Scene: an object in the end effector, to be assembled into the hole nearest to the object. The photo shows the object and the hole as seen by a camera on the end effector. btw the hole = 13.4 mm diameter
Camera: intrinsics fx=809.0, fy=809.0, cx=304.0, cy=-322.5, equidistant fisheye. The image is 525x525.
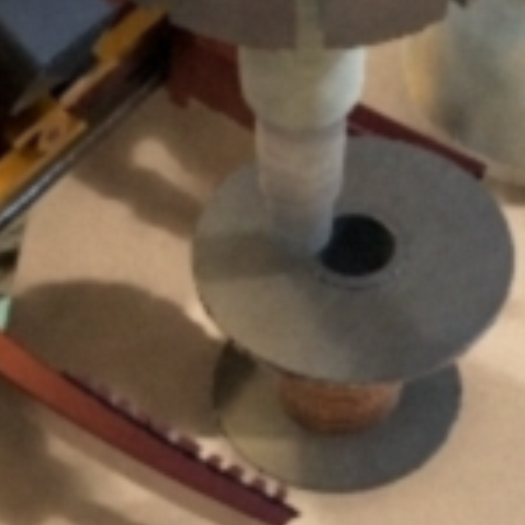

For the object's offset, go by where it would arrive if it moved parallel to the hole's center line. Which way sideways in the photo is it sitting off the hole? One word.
left

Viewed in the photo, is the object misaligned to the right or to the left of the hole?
Left

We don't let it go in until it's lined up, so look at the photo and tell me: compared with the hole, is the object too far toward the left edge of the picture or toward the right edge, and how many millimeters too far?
Toward the left edge, 9.1 mm

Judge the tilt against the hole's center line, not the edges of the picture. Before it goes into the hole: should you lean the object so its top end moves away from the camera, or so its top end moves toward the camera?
away

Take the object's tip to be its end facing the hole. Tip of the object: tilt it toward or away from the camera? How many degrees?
Toward, 10°

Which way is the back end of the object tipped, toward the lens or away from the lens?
Toward the lens

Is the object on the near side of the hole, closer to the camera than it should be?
Yes

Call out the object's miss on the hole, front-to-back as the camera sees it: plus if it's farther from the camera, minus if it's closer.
-2.1 mm
